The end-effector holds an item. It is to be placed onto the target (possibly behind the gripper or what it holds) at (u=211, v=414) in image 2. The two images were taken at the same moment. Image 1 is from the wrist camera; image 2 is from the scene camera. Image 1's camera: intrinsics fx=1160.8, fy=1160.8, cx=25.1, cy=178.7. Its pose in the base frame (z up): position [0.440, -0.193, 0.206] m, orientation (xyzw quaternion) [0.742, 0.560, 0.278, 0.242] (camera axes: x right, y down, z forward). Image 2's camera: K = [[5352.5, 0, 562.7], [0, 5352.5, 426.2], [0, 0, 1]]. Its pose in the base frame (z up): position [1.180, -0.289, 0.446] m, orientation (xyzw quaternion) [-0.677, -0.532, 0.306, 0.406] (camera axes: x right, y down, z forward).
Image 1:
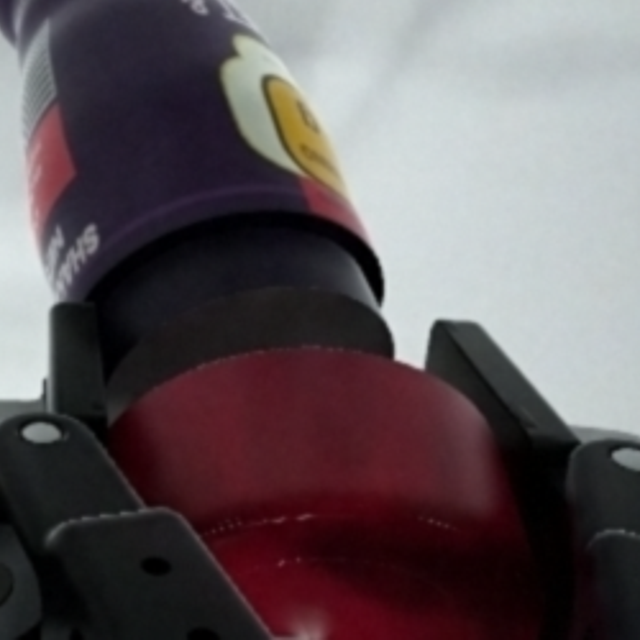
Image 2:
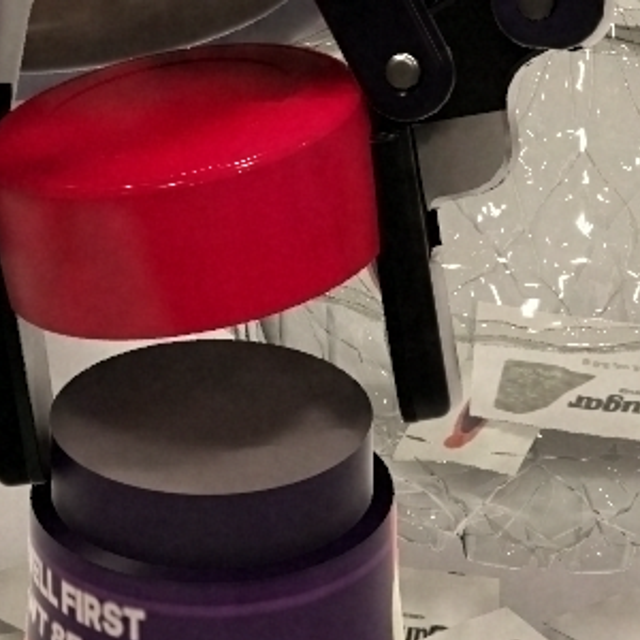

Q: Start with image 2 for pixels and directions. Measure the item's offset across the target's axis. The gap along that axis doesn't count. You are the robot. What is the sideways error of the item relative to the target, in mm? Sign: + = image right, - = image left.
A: -1.1 mm
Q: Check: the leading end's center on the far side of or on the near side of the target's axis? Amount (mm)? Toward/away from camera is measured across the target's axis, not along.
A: Far side, 5.8 mm
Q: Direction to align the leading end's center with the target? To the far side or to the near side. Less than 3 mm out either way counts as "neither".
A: Near side
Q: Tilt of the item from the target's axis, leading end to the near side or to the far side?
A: Near side
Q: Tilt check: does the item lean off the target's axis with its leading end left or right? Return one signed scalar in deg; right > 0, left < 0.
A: 10
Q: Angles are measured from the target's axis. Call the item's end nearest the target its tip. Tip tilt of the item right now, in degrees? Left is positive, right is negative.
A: -10°
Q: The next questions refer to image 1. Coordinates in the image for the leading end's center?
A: [287, 487]
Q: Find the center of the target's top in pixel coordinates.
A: [248, 388]
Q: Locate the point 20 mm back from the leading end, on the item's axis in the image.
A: [312, 635]
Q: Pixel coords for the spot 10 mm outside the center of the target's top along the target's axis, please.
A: [269, 448]
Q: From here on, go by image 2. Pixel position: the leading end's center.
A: [200, 259]
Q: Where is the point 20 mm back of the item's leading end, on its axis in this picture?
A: [170, 116]
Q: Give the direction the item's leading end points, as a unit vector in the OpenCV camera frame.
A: [0.16, 0.90, 0.40]
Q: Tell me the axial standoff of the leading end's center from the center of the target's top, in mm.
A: 19.7 mm
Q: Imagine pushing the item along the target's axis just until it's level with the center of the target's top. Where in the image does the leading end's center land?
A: [202, 393]
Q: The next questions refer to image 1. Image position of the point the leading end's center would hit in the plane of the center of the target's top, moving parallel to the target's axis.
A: [244, 364]
